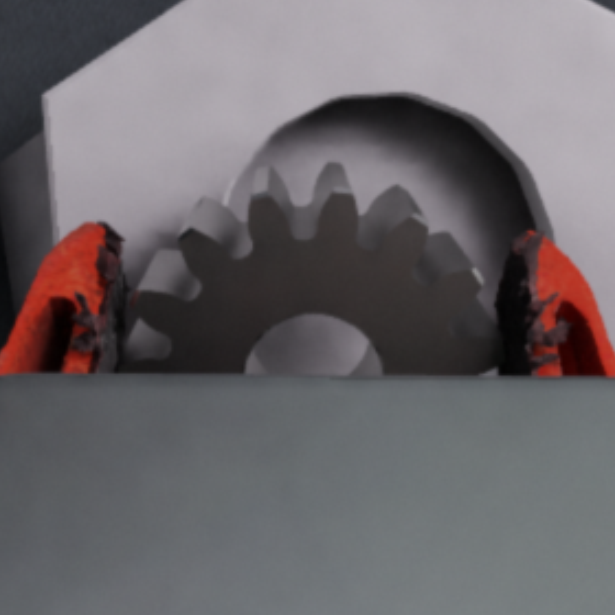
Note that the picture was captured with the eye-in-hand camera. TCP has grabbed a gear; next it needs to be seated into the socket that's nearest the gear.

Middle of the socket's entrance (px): (384, 265)
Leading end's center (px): (309, 329)
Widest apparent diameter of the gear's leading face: 337 px
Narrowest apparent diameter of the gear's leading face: 326 px
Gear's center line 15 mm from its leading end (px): (311, 359)
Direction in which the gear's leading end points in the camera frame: [-0.05, -0.19, 0.98]
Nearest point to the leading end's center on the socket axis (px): (387, 270)
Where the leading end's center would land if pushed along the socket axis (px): (309, 322)
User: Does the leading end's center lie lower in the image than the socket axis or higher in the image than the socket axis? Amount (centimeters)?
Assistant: 0.75 cm lower
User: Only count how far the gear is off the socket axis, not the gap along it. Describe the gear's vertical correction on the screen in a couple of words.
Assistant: Move it up
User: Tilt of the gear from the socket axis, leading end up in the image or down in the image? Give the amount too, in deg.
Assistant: 6° up
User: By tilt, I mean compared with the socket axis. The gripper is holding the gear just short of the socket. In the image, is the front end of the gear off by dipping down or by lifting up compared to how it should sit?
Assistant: up
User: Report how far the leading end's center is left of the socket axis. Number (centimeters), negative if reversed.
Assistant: 0.97
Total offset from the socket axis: 1.22 cm
